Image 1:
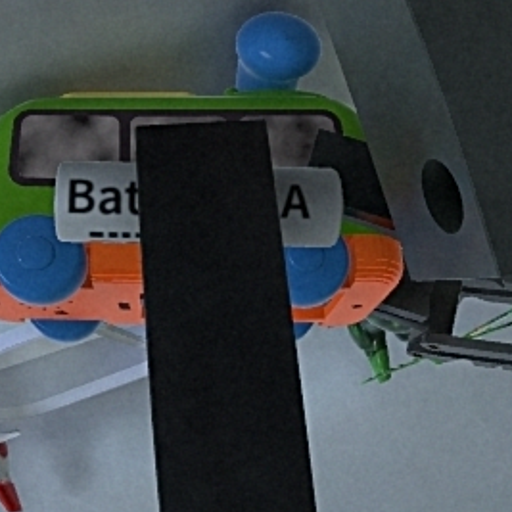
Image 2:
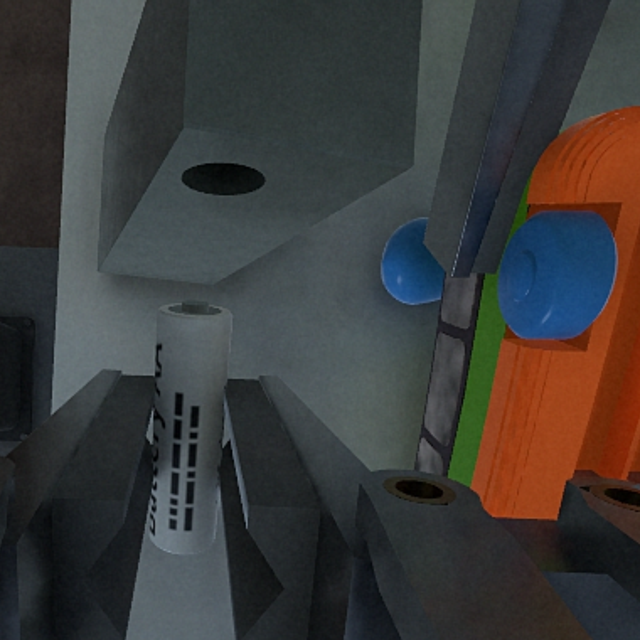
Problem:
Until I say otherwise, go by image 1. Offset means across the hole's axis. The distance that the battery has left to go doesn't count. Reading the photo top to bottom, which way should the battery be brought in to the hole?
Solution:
Toward the bottom
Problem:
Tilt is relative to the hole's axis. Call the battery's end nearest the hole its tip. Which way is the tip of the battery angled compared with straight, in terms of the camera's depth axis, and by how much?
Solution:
Toward the camera, 5°
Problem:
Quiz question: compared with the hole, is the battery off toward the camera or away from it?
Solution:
Toward it
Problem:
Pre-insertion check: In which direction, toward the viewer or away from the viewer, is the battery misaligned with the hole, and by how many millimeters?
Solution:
Toward the viewer, 3 mm
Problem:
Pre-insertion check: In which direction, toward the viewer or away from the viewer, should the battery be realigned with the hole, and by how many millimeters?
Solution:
Away from the viewer, 3 mm
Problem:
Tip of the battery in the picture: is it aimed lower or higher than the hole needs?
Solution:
lower
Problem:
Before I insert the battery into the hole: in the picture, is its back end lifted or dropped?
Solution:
Lifted
